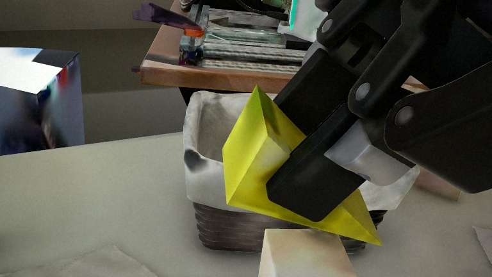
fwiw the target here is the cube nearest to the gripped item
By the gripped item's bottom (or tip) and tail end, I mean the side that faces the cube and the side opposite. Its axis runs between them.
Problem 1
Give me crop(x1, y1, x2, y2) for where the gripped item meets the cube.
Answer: crop(170, 17, 430, 277)
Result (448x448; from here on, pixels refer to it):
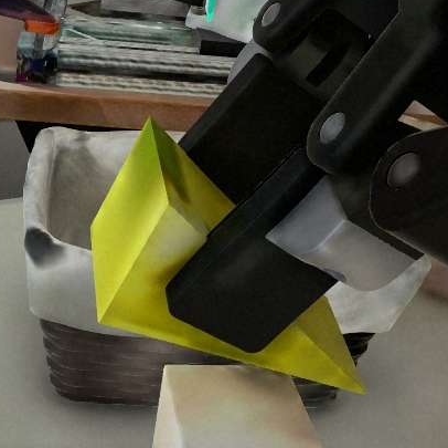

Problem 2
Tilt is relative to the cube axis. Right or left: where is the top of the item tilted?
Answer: right

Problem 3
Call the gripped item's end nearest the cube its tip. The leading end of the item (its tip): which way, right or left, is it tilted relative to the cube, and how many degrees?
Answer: Left, 20°

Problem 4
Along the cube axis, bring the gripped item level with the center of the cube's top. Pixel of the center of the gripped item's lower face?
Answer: (213, 373)

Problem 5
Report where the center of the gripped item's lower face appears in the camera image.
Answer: (225, 309)

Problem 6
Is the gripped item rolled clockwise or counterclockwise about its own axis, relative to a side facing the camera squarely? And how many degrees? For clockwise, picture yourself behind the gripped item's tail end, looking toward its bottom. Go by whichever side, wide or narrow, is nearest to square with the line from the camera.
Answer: Counterclockwise, 33°

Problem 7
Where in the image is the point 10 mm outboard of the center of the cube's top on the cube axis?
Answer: (248, 368)

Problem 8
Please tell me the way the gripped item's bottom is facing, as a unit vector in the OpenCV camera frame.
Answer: [-0.42, 0.75, 0.51]

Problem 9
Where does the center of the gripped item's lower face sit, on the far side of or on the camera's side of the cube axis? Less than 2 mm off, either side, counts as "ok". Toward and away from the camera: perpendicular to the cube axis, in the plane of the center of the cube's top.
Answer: Far side

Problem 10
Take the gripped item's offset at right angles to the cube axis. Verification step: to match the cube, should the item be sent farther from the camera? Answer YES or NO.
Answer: NO

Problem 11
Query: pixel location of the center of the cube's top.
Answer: (240, 406)

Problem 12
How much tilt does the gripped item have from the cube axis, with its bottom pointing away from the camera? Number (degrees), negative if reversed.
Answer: 2

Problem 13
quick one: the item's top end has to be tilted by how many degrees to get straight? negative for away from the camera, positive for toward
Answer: -2°
